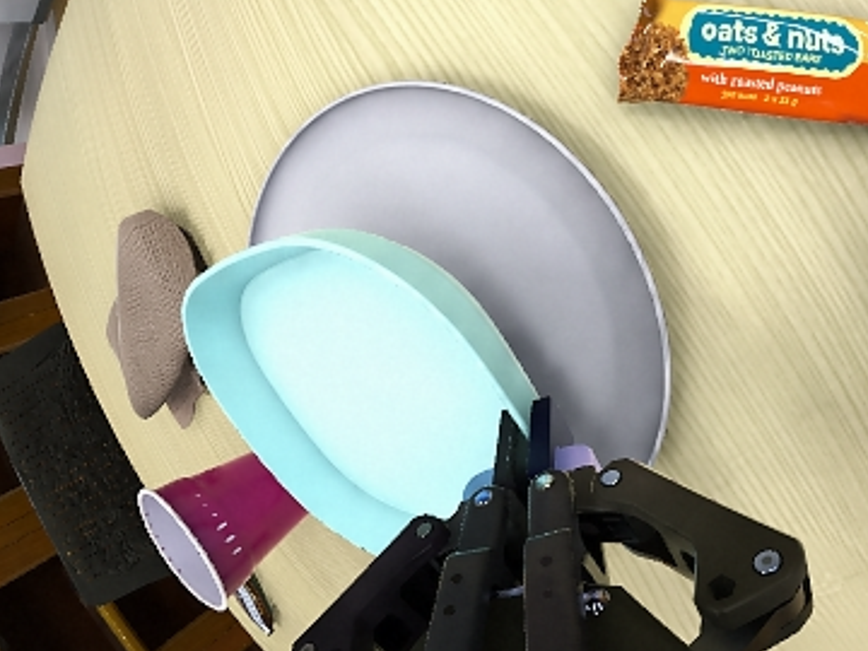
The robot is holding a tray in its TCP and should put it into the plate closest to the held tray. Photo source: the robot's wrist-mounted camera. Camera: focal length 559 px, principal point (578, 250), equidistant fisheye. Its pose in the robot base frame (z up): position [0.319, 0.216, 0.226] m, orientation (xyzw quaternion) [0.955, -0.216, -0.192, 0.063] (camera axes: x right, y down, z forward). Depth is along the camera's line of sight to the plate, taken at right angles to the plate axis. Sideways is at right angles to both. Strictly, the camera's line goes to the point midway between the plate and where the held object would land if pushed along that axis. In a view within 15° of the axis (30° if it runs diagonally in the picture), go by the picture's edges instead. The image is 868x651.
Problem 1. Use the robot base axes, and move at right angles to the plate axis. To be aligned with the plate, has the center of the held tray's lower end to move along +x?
no
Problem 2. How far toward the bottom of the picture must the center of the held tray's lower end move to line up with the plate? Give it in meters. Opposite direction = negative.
-0.0162
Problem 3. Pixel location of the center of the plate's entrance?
(407, 351)
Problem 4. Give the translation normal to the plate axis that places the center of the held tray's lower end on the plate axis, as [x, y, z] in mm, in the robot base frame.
[-7.8, 15.3, 0.0]
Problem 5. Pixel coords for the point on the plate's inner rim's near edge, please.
(613, 212)
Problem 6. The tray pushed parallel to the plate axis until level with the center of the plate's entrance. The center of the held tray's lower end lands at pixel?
(432, 373)
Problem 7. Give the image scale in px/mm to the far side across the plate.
1.4
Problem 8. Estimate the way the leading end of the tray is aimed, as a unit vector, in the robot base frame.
[0.10, 0.26, -0.96]
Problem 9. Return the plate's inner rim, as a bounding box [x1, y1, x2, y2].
[248, 87, 663, 556]
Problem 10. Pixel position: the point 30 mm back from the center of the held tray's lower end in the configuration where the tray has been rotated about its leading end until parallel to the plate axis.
(347, 432)
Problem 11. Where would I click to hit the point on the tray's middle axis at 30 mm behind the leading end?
(354, 448)
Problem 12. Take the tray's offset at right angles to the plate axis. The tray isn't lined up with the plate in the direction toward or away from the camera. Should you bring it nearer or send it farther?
Farther
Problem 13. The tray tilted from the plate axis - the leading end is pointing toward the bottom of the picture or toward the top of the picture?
up
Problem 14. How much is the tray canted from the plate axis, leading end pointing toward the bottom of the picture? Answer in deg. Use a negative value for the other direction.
-14
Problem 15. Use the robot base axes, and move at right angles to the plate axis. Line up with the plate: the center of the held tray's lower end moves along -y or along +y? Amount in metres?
+y, 0.0153 m
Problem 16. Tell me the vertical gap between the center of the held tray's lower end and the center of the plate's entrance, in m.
0.0347 m
